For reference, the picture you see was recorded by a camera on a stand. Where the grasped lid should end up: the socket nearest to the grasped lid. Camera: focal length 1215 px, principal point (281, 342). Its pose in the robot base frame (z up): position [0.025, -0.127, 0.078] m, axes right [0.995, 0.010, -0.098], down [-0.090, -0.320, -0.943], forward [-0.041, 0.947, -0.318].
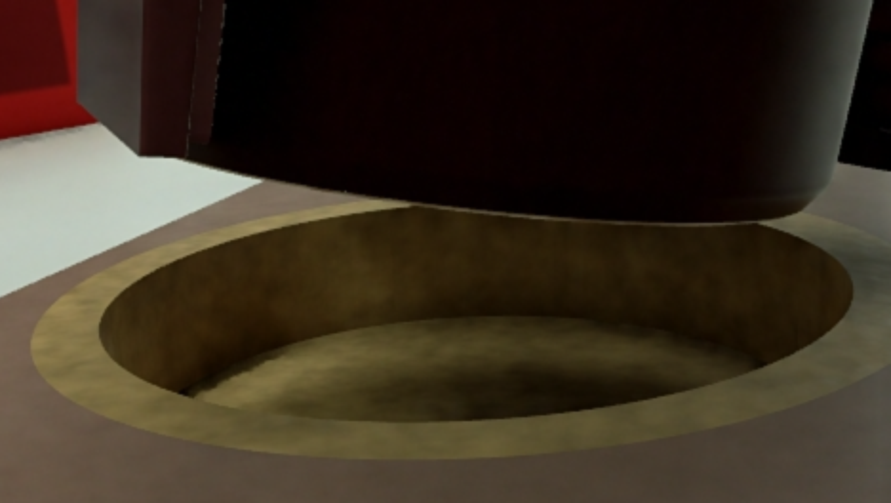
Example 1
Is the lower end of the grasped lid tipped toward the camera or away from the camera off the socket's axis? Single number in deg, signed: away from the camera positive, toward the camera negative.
-4
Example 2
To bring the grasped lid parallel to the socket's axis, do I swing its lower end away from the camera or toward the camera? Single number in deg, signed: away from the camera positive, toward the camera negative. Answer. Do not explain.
4
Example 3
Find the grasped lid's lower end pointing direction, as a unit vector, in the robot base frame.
[-0.19, -0.04, -0.98]
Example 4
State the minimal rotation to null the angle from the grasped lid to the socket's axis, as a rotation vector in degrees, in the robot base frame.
[2, -11, 0]
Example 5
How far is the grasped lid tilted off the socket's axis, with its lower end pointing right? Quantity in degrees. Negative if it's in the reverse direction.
-11
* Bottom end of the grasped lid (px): (452, 157)
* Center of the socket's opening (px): (457, 281)
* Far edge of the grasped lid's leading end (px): (447, 125)
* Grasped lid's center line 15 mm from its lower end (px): (470, 23)
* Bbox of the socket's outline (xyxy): [101, 199, 850, 422]
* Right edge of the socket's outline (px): (836, 258)
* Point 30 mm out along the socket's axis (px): (443, 22)
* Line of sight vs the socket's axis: 74°
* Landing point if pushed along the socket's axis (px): (459, 282)
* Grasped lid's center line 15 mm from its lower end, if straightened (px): (445, 23)
